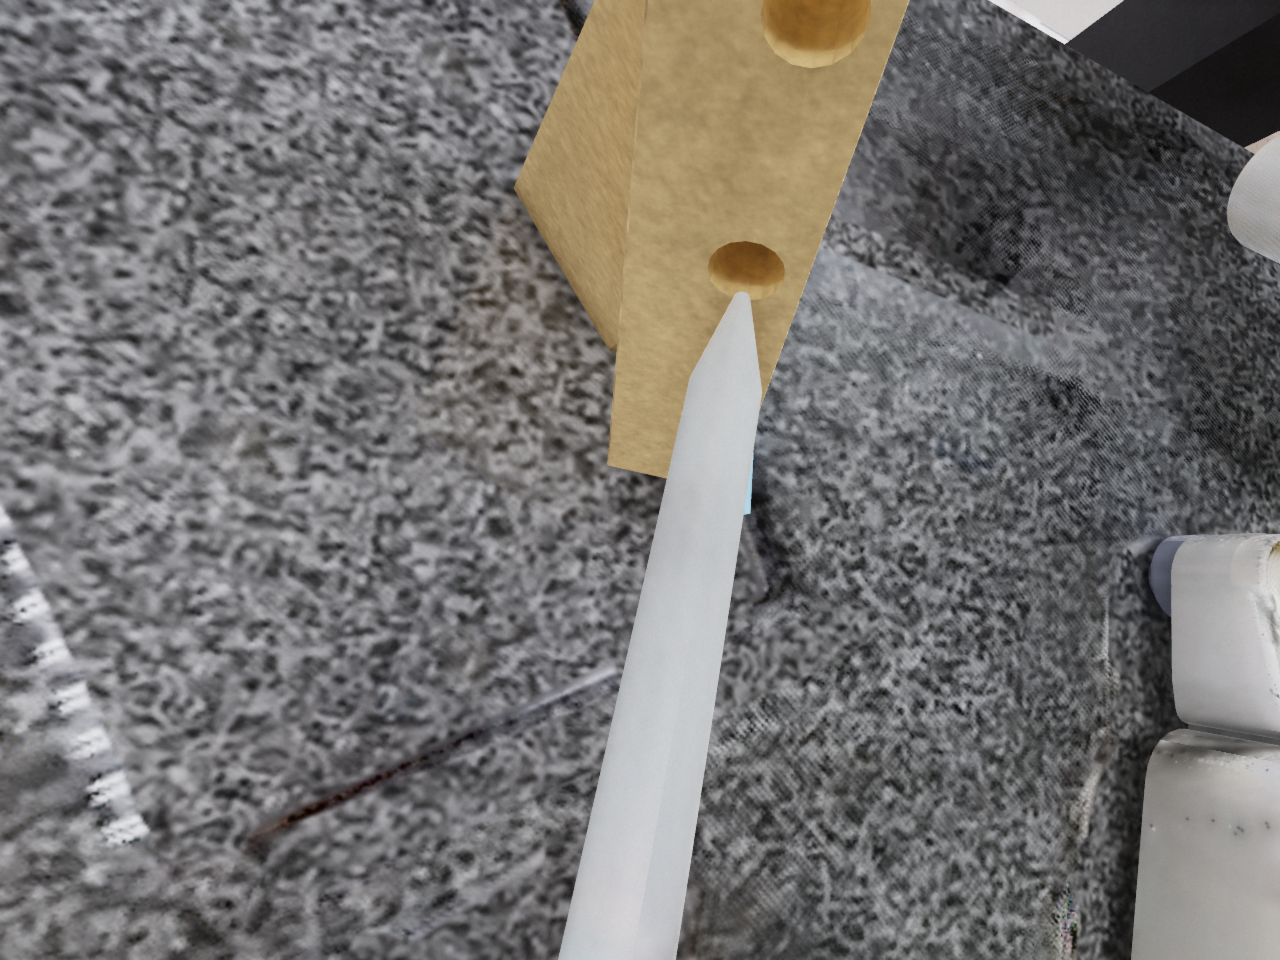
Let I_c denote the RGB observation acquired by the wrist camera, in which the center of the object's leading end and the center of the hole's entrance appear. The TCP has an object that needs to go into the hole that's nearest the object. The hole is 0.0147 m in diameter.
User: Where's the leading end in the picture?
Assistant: (742, 297)

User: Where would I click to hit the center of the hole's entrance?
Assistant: (746, 271)

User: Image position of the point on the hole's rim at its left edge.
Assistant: (707, 265)

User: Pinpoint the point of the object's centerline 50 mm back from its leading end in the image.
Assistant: (698, 528)

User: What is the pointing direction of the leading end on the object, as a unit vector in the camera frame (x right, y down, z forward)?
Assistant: [0.20, -0.85, 0.48]

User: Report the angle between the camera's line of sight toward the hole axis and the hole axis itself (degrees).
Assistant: 44°

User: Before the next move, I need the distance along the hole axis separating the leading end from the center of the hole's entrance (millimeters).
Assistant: 5 mm

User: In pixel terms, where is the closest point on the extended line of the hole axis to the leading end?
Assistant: (742, 288)

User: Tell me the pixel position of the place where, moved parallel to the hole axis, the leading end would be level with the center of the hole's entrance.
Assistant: (745, 280)

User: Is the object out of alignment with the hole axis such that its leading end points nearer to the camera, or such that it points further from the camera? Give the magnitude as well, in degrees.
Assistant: nearer, 1°

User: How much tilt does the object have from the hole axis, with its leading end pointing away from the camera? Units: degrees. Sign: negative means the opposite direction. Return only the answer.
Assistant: -1

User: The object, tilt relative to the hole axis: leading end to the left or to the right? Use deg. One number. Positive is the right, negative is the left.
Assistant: 0

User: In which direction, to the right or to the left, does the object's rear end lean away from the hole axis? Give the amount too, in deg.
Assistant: 0°

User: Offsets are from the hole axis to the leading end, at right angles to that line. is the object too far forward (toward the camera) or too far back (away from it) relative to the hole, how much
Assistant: too far back, 2 mm

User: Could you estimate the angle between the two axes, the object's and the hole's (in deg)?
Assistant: 1°
